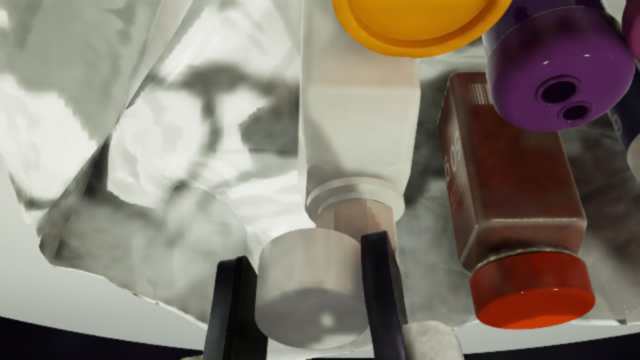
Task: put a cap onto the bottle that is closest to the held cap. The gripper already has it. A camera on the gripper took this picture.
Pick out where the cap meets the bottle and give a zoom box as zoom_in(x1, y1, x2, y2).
zoom_in(150, 90, 420, 360)
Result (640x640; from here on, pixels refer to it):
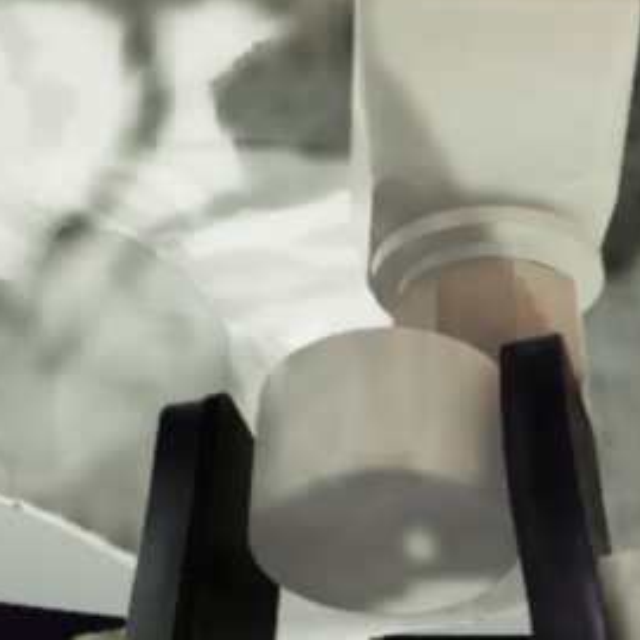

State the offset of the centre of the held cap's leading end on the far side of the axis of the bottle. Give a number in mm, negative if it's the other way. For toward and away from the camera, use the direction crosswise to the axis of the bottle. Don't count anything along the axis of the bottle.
-8.0

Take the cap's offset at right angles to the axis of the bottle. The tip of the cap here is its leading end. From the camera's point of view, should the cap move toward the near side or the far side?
Toward the far side.

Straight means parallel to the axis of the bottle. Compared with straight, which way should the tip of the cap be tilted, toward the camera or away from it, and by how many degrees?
Toward the camera, 12°

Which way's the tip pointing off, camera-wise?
Away from the camera.
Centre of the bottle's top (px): [492, 408]
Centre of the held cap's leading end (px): [387, 412]
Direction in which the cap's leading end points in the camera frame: [0.00, -0.69, 0.72]
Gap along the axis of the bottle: 3.9 mm
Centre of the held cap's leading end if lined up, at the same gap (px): [494, 438]
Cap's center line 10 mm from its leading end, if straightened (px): [387, 494]
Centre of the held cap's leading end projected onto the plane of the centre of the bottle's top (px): [387, 381]
